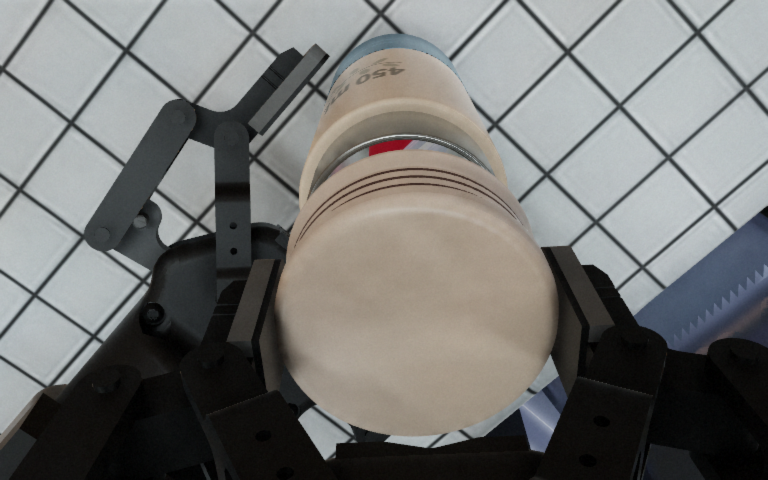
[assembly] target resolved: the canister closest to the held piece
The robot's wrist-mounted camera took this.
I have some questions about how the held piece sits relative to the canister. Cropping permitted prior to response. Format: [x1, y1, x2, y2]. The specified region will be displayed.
[240, 100, 610, 470]
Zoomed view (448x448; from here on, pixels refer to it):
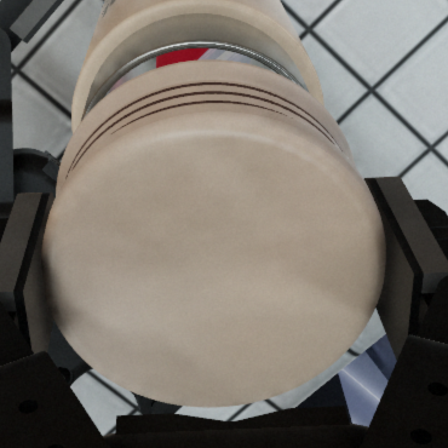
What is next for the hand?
Swing the held piece's rear end 3.4 deg toward the camera, pivoting on its leading end. Move the held piece 4 mm toward the camera. Then slide it straight on.
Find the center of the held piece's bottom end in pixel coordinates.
(206, 200)
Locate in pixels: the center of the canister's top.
(200, 162)
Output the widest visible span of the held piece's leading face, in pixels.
300 px
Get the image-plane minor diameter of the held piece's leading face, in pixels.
262 px
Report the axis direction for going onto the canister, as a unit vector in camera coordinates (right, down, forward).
[0.00, -0.40, 0.92]
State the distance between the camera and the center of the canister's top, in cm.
19.5 cm
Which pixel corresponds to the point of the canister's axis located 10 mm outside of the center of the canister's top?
(202, 180)
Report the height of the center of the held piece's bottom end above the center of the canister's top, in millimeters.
11 mm
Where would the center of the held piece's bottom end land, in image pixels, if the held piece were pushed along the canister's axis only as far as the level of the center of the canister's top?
(205, 180)
